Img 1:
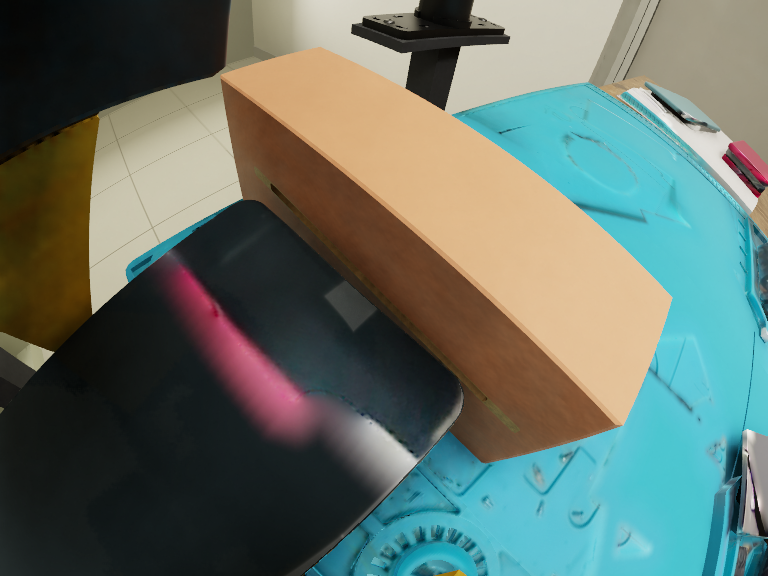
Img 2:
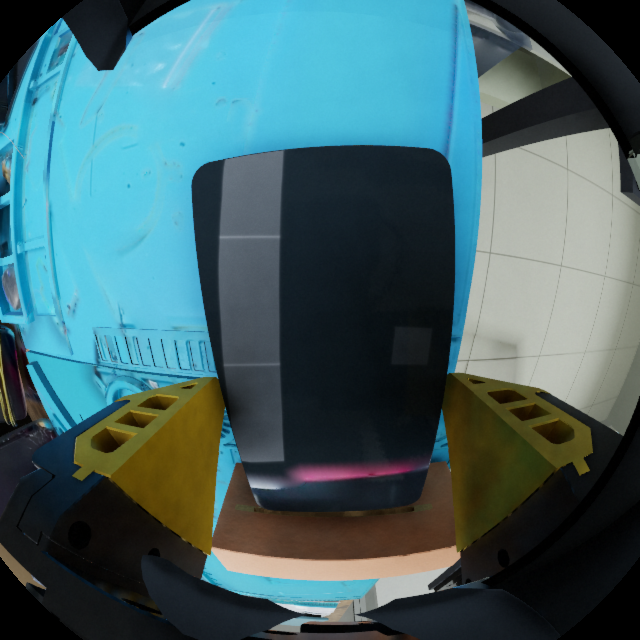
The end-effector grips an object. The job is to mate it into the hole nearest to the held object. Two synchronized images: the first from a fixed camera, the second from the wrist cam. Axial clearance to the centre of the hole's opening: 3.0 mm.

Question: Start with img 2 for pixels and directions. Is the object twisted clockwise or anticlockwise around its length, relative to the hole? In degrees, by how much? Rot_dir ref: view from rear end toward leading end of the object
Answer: 1° clockwise
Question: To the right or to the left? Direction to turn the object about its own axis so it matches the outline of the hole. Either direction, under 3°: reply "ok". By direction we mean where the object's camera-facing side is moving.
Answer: ok
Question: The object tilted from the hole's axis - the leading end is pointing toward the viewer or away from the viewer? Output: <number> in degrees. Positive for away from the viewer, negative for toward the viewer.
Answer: -3
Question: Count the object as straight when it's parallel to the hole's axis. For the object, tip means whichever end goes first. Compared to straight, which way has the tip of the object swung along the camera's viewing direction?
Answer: Toward the camera
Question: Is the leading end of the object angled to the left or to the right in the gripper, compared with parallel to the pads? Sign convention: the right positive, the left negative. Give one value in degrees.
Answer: 2
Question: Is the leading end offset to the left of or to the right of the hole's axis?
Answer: right
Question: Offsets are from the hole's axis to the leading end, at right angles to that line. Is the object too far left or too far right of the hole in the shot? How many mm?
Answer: Right, 1.5 mm
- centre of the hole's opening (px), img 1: (360, 275)
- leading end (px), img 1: (346, 279)
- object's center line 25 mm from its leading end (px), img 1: (265, 347)
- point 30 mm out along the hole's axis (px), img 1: (255, 348)
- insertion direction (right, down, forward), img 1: [0.72, -0.53, 0.44]
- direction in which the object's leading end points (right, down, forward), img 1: [0.68, -0.61, 0.41]
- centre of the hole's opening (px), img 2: (335, 514)
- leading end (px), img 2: (338, 510)
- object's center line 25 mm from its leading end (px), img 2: (337, 480)
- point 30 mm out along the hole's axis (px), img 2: (338, 481)
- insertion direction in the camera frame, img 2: [-0.01, 0.94, 0.35]
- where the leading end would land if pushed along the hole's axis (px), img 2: (338, 513)
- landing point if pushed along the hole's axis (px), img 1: (356, 272)
